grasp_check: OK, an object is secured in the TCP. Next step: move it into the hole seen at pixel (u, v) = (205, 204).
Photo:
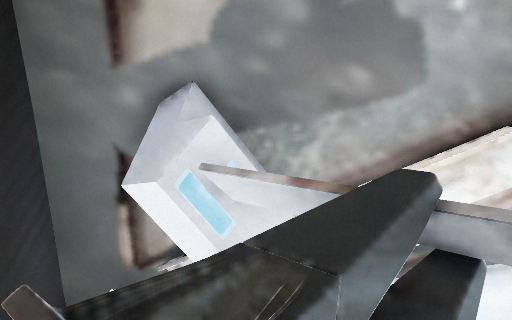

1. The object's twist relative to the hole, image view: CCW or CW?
CCW
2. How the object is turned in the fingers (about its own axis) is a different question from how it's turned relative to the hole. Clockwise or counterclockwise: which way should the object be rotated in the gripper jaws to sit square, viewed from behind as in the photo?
Clockwise
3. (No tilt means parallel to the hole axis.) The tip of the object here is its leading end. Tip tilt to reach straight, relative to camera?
3° toward the camera.
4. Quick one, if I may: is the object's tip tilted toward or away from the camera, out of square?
Away
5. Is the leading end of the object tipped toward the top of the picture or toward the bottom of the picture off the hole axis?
up
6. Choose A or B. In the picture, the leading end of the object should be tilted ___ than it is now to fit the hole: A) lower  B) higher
A
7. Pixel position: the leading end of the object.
[216, 181]
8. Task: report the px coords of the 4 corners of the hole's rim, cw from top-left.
[190, 171], [232, 221], [221, 236], [177, 187]
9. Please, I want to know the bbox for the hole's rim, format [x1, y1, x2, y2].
[177, 171, 232, 236]
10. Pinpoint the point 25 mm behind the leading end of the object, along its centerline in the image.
[263, 191]
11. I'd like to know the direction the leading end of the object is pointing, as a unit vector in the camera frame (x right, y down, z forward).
[-0.59, -0.08, 0.80]
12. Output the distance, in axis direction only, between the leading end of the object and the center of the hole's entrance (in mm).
7.1 mm
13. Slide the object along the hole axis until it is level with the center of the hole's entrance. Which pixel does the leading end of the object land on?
[204, 183]
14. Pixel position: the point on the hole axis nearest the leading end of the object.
[218, 204]
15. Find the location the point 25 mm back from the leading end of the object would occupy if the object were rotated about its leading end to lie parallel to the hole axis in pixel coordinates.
[266, 177]
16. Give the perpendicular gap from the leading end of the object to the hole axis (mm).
7.2 mm
